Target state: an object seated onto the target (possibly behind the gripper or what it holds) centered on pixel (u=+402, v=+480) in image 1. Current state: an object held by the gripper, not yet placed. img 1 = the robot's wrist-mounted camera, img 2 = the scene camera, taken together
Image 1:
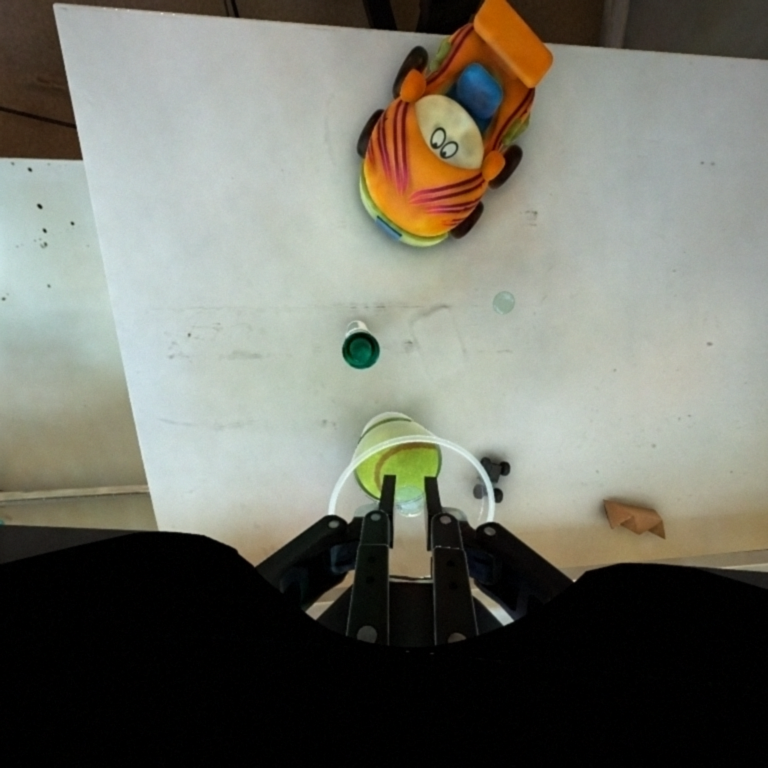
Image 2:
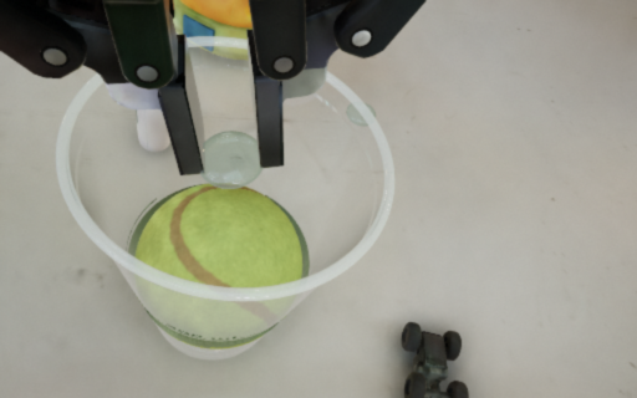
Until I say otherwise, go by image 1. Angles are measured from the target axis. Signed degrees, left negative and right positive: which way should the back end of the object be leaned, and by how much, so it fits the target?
+10°
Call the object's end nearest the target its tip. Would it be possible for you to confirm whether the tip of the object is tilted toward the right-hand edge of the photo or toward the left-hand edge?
It is tilted toward the right-hand edge.
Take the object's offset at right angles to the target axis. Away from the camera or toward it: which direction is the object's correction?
Away from the camera.
